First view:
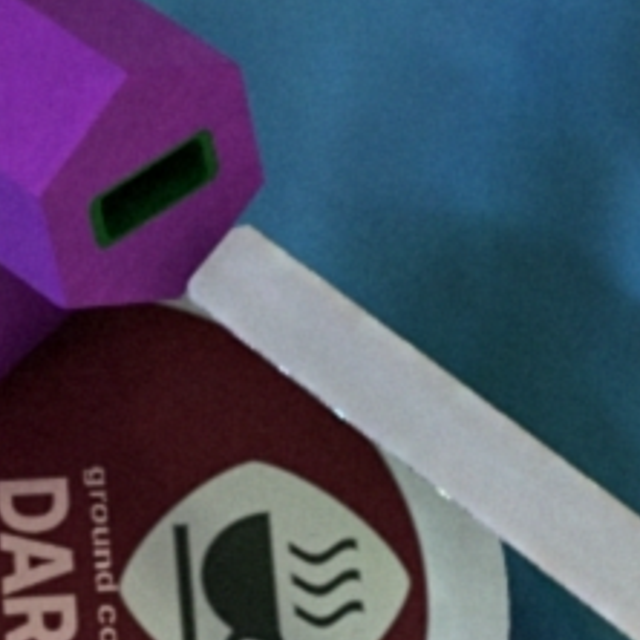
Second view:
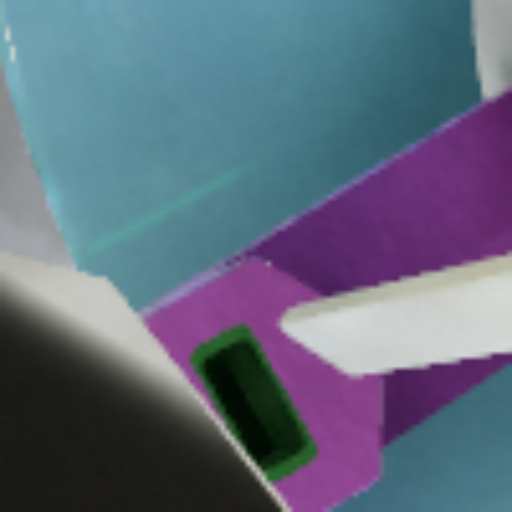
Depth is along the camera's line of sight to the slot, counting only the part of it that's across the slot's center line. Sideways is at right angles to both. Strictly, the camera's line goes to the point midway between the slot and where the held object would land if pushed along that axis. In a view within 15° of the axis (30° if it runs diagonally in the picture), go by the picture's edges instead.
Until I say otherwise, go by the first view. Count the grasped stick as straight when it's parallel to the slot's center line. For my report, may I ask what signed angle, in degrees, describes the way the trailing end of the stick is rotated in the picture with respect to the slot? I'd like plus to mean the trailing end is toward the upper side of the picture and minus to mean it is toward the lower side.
-2.1°
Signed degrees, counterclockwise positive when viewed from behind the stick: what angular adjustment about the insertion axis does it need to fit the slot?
-26.9
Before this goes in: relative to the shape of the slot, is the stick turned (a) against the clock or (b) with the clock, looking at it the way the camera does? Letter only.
a
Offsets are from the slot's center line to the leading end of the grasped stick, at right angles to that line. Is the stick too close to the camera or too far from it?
Too far
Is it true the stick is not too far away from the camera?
No
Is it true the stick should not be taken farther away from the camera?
Yes
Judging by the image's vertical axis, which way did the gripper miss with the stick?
Down
